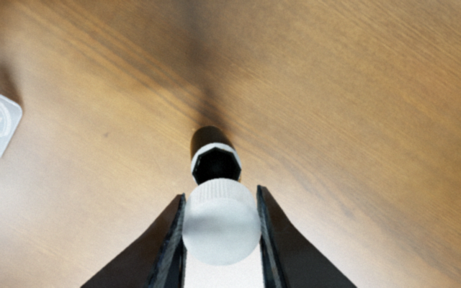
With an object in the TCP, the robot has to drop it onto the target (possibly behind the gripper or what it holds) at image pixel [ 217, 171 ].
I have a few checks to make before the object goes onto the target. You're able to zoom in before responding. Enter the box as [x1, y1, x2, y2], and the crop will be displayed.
[140, 100, 300, 260]
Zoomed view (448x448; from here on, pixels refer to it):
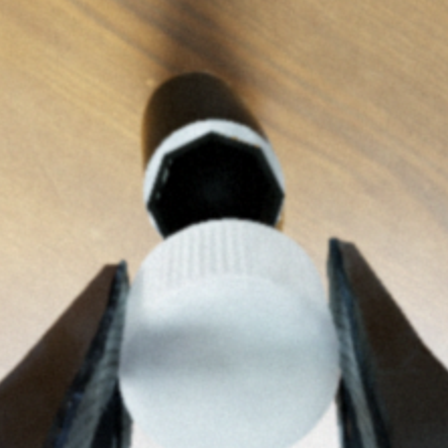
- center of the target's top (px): (216, 200)
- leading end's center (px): (227, 309)
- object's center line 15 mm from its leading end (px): (231, 371)
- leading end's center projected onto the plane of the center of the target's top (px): (223, 279)
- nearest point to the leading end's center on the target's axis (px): (218, 216)

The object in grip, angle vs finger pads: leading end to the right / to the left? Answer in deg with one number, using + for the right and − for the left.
-2

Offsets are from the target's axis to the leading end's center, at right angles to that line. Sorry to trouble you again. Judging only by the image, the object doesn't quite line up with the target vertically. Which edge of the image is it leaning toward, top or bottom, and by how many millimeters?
Bottom, 14.5 mm

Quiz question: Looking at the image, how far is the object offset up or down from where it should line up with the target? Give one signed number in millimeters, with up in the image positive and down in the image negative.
-14.5 mm

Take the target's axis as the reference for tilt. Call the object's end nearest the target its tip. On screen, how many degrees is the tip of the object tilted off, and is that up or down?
15°, up

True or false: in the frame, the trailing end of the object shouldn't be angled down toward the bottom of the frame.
True

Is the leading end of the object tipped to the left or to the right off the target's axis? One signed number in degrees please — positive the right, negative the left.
0
